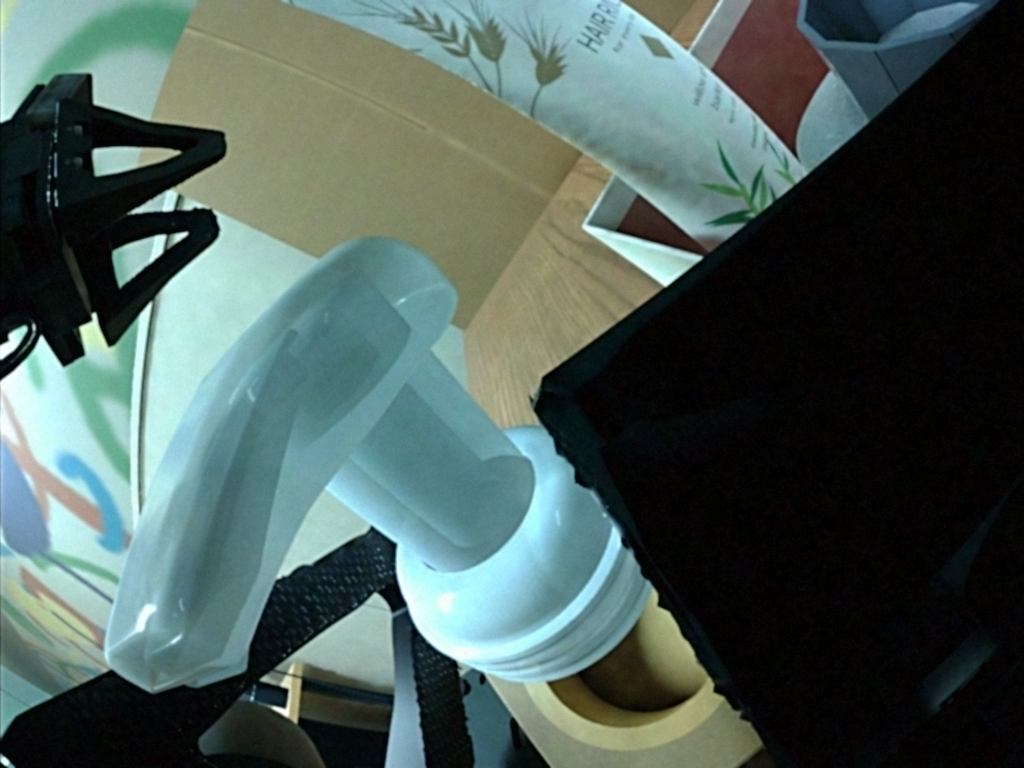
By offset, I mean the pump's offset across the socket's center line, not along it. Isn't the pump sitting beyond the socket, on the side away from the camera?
Yes
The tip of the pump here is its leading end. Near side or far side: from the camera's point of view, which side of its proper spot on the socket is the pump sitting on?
Far side
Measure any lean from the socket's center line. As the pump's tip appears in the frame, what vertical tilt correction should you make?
Tip tilted up
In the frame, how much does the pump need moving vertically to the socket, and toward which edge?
12.1 mm, toward the bottom edge
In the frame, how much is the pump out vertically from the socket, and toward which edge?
12.1 mm, toward the top edge
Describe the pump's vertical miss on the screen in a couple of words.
Too far up
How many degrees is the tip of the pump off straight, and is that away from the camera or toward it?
7°, toward the camera
